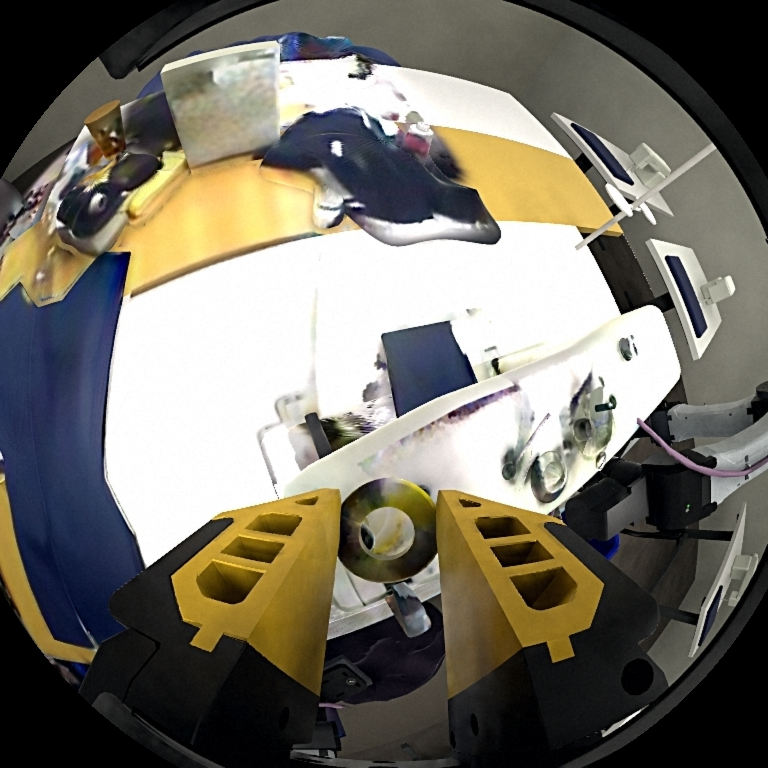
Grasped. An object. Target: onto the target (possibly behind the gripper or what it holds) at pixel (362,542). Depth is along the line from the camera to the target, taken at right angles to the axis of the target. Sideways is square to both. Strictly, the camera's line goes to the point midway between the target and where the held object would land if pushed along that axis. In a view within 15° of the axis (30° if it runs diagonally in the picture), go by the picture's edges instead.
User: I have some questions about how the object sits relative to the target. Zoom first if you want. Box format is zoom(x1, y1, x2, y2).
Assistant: zoom(300, 430, 480, 610)
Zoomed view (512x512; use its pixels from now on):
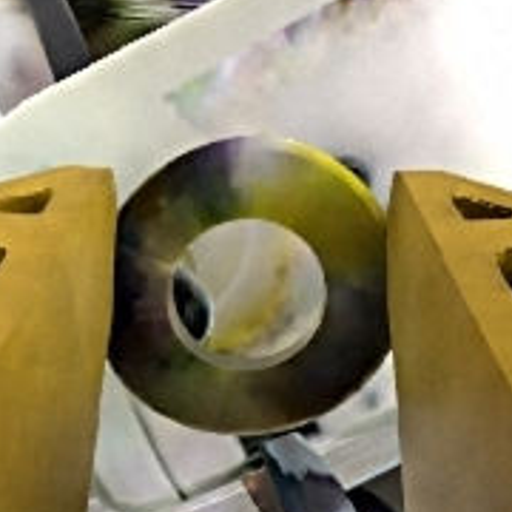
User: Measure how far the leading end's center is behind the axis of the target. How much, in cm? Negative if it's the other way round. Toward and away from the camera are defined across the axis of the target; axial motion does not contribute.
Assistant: -0.5
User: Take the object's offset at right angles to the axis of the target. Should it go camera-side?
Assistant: No.
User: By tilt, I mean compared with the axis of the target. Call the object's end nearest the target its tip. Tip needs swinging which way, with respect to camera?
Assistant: Toward the camera.
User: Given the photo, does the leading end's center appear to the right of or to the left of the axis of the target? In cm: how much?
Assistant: Right, 1.0 cm
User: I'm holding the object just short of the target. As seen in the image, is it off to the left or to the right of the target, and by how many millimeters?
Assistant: To the right, 10 mm
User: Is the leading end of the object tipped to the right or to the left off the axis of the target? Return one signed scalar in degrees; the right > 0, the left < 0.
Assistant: +11
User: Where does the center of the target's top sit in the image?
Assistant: [176, 319]
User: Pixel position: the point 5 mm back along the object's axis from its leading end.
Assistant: [244, 295]
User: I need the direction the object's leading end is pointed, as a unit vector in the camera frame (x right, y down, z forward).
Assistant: [0.03, 0.26, 0.97]
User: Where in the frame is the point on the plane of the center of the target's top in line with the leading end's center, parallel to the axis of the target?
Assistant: [214, 253]
